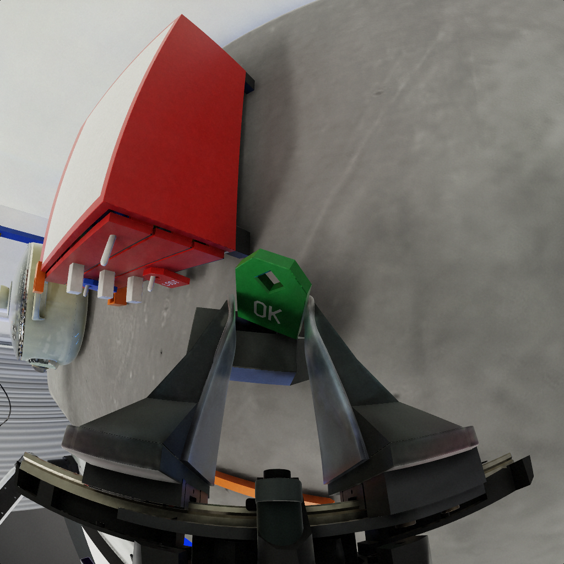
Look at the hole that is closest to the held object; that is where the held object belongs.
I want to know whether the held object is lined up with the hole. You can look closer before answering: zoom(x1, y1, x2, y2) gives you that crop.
zoom(180, 180, 390, 390)
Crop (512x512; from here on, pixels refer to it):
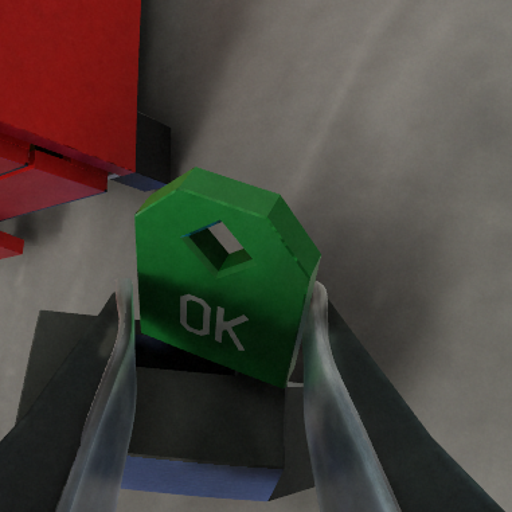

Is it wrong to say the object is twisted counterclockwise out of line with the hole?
Yes

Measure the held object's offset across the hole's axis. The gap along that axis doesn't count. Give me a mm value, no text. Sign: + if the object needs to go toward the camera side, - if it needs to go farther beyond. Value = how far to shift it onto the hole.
-2

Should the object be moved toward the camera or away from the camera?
away from the camera

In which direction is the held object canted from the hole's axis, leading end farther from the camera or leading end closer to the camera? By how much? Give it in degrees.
11° closer

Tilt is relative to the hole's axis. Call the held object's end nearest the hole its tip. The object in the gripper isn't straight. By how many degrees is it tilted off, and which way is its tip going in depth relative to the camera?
11°, tip toward the camera

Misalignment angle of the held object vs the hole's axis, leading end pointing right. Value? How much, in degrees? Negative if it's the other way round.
-1

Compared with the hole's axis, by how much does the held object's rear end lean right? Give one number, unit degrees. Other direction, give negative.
1

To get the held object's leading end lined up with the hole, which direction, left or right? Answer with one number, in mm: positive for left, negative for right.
11

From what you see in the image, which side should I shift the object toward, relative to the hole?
The left

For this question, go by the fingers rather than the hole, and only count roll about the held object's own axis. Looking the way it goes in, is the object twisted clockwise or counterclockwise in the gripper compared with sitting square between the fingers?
It's twisted clockwise in the gripper.
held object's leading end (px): (216, 349)
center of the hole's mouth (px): (162, 352)
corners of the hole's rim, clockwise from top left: (88, 329), (240, 343), (238, 376), (83, 360)
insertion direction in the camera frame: [-0.08, 0.55, 0.83]
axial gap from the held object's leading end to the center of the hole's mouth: 5 mm
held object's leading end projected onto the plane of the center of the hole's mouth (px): (215, 361)
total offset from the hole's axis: 11 mm
